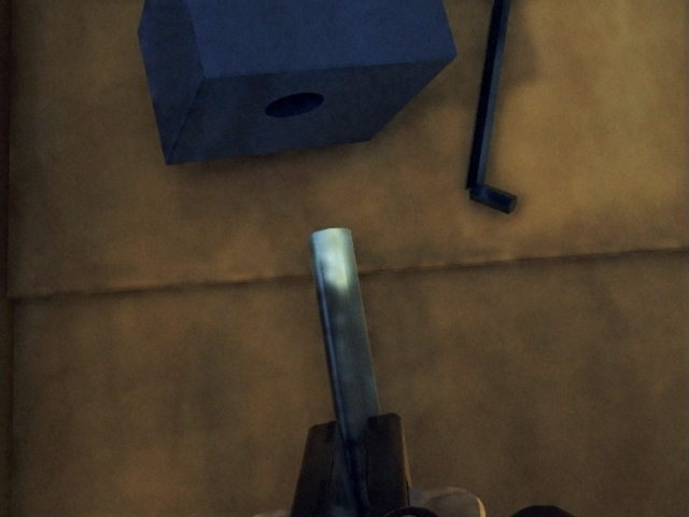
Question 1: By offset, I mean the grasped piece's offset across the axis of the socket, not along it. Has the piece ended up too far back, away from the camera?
Yes
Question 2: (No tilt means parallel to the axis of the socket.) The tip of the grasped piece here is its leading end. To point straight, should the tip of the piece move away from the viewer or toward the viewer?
toward
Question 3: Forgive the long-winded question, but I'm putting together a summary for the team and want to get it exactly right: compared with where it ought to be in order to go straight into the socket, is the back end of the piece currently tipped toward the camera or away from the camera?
Toward
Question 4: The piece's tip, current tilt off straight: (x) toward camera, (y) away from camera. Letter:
y
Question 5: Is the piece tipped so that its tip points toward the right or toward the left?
Its tip points toward the right.
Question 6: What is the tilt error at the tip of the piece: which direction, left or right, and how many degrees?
Right, 4°
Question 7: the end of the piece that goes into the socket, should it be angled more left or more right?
left
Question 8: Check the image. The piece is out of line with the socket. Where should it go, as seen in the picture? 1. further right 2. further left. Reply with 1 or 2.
2
